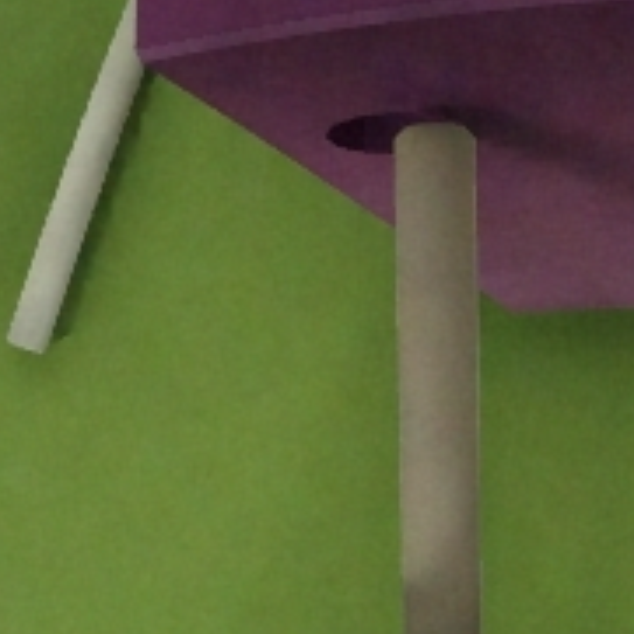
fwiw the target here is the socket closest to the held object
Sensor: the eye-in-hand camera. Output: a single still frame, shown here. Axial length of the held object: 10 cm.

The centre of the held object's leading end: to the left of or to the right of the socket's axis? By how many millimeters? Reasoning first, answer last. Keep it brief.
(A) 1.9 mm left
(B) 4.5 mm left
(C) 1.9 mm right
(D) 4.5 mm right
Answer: Leading end at (434, 129), socket at (398, 134)
Gap along the axis ≈ 1.2 mm
Pushed straight in, it lands at (433, 108)
Its miss has a component of 36.1 px to the right
Scale that way ≈ 18.64 px/mm
Offset = 36.1 / 18.64 = 1.9 mm
So: C
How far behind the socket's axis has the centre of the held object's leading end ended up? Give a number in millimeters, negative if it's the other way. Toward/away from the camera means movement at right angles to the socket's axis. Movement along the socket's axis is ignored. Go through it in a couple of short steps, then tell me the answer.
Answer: Leading end at (434, 129), socket at (398, 134)
Gap along the axis ≈ 1.2 mm
Pushed straight in, it lands at (433, 108)
Its miss has a component of 25.6 px toward the viewer
Scale that way ≈ 5.43 px/mm
Offset = 25.6 / 5.43 = 4.7 mm
So: -4.7
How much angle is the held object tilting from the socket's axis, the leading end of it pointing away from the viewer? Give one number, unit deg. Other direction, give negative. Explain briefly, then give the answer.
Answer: If it were straight, the held object would be seen about 73° from end-on
It's seen about 78° from end-on
Its back end leans 78 - 73 = 5° away from the viewer, so its leading end points toward the viewer
So: -5
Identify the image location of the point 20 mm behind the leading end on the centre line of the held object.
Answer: (440, 500)
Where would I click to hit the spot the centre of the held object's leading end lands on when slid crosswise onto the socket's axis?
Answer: (398, 154)
